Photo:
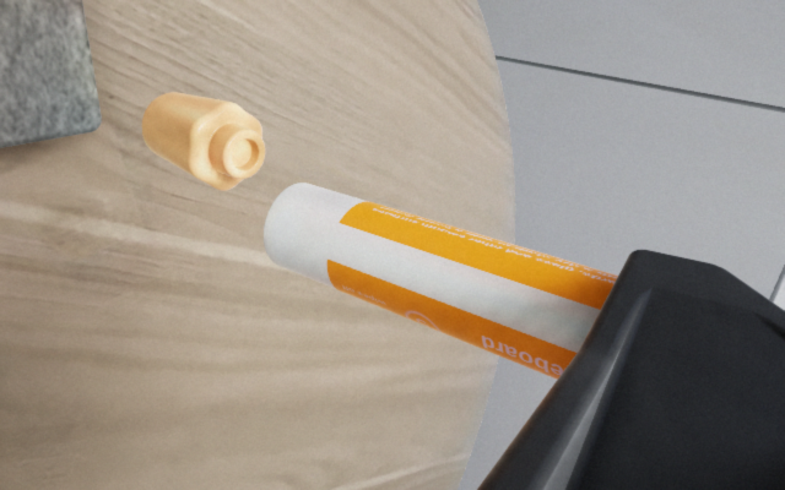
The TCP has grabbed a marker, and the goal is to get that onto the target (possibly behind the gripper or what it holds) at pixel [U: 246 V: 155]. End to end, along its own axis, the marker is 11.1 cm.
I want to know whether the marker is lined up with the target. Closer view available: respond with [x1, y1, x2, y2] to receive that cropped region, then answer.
[140, 80, 410, 350]
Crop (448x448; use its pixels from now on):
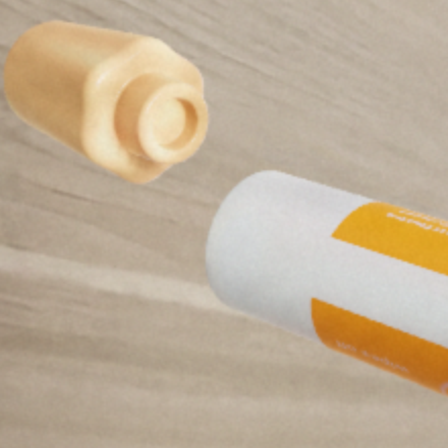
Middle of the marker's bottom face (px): (257, 240)
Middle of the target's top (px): (176, 125)
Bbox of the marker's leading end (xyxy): [203, 170, 305, 309]
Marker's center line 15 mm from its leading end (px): (353, 274)
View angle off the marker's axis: 49 degrees
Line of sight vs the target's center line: 39 degrees
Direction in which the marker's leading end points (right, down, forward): [-0.81, -0.27, 0.52]
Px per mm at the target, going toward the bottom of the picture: 7.8
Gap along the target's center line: 17 mm
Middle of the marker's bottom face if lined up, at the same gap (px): (264, 160)
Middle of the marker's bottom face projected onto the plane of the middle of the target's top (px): (171, 200)

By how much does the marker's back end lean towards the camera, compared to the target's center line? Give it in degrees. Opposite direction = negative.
-4

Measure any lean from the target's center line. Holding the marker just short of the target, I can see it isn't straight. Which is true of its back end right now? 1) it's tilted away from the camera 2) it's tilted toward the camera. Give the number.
1

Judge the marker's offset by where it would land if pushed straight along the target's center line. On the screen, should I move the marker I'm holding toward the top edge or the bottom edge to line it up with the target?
top

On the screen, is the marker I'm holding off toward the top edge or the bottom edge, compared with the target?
bottom

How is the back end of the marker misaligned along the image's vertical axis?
Tilted up

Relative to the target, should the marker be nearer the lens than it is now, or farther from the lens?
Nearer
